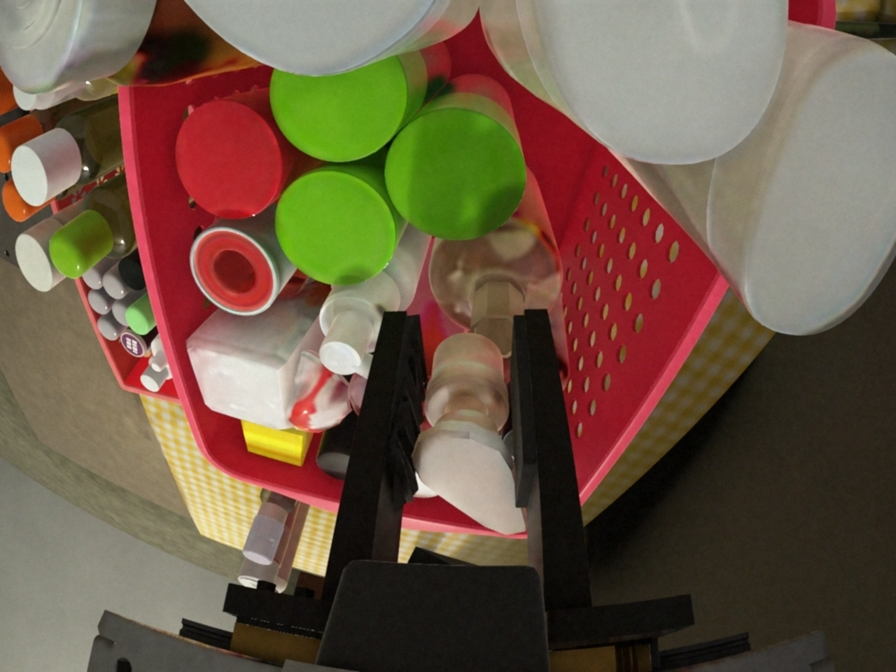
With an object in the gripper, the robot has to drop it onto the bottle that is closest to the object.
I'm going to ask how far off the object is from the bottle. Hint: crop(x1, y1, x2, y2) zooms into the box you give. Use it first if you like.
crop(300, 280, 610, 590)
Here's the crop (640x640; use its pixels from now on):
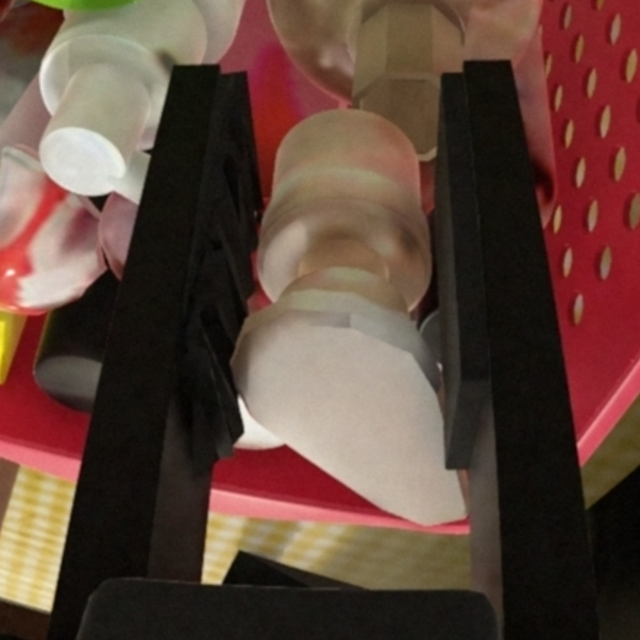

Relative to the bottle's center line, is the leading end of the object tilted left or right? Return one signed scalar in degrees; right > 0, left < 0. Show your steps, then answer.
Leading end at (347, 170)
30 mm back along its center line: (336, 292)
If it were straight, that would be at (333, 311)
The difference has a component of 3.1 px right
At about 7.17 px/mm, that's 3.1 / 7.17 = 0.4 mm
Its rear end leans asin(0.4 / 30) = 1° that way, so its leading end points left
So: -1

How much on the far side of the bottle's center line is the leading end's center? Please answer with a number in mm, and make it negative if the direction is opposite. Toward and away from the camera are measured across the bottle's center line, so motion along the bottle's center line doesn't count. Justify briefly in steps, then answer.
Leading end at (347, 170), bottle at (407, 118)
Gap along the axis ≈ 7.7 mm
Pushed straight on, it lands at (349, 140)
Its miss has a component of 25.4 px away from the camera
Scale that way ≈ 4.6 px/mm
Offset = 25.4 / 4.6 = 5.5 mm
So: 5.5

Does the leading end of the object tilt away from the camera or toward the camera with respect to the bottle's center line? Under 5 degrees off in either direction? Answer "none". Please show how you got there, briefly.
Leading end at (347, 170)
30 mm back along its center line: (336, 292)
If it were straight, that would be at (333, 311)
The difference has a component of 18.1 px toward the camera
At about 4.59 px/mm, that's 18.1 / 4.59 = 3.9 mm
Its rear end leans asin(3.9 / 30) = 7° that way, so its leading end points away from the camera
So: Away
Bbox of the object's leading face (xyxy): [275, 108, 418, 227]
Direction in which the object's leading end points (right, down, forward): [0.08, -0.51, 0.86]
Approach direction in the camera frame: [0.10, -0.62, 0.78]
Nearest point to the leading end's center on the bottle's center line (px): (407, 148)
